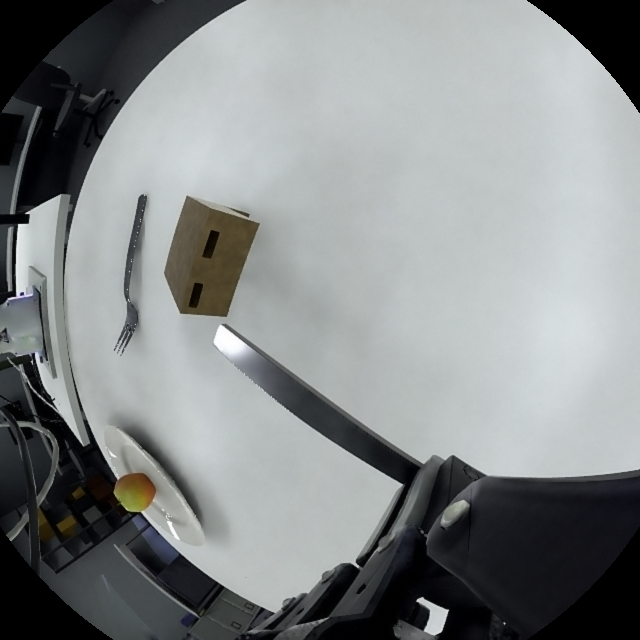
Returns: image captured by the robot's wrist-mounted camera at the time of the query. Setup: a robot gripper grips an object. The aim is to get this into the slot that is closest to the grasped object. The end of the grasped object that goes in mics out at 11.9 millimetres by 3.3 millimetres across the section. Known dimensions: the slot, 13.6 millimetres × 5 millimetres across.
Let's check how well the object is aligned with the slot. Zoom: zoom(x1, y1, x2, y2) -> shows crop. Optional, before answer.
zoom(150, 230, 340, 420)
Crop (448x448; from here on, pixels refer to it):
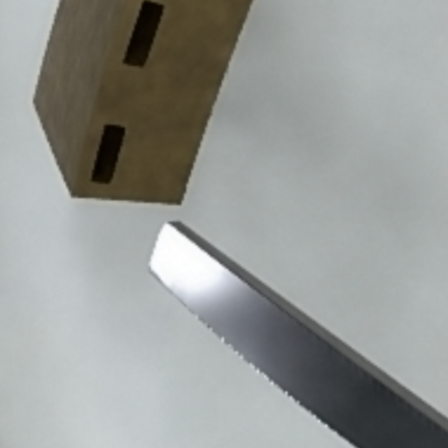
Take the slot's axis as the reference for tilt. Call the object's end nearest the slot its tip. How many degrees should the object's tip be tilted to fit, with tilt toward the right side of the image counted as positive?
14°
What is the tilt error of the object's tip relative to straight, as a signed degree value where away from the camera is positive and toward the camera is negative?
-15°
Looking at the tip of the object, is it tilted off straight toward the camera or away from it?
Toward
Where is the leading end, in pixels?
[162, 244]
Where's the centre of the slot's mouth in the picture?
[108, 154]
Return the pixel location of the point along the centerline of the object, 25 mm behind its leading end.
[268, 331]
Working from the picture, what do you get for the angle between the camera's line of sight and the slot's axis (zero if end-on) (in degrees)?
30
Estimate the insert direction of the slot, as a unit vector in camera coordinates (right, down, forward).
[-0.62, -0.50, 0.60]
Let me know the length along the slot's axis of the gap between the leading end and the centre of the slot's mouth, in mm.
34.8
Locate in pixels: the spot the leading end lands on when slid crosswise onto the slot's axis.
[162, 244]
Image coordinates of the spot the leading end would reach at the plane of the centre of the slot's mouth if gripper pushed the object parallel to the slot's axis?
[107, 155]
